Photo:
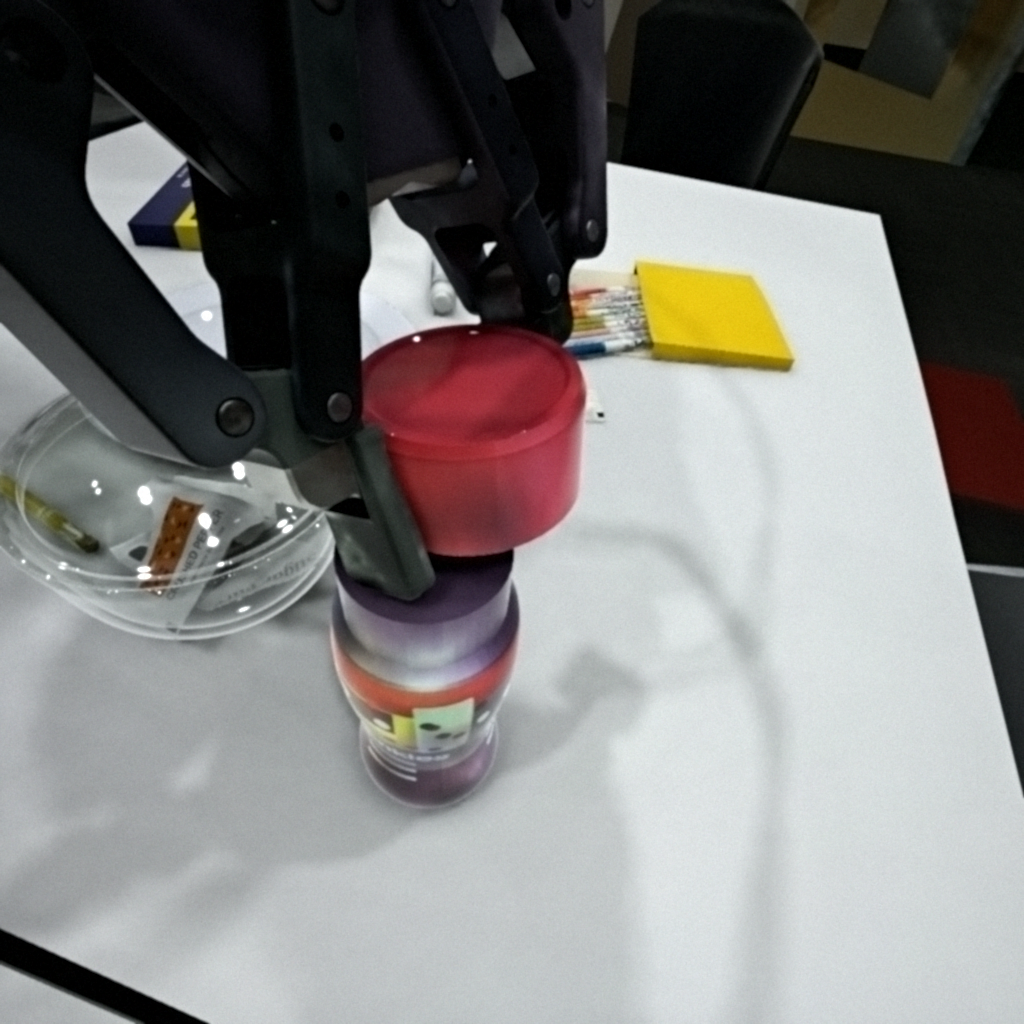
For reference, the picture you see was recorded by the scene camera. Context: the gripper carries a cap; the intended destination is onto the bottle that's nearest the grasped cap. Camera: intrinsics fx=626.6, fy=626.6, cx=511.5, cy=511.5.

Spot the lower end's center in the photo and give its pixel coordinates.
[473, 478]
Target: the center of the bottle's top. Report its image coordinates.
[424, 548]
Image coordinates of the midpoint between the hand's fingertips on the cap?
[475, 518]
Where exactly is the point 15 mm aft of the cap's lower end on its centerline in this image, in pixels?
[468, 424]
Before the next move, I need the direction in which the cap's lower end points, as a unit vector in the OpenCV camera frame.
[0.03, 0.76, 0.65]
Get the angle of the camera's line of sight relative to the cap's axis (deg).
52 degrees
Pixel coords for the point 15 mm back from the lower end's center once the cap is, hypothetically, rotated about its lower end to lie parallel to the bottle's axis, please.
[475, 428]
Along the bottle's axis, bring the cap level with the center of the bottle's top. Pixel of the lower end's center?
[471, 511]
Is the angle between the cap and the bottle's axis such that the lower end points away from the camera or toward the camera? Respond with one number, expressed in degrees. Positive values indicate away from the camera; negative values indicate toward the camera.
-6
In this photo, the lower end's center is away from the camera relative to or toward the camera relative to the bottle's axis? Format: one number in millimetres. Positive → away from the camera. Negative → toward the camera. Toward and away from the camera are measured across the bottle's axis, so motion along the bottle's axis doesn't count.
+12.0
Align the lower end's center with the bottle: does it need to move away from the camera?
No
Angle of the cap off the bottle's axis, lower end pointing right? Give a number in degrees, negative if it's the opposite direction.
+6
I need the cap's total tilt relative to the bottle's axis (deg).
8 degrees
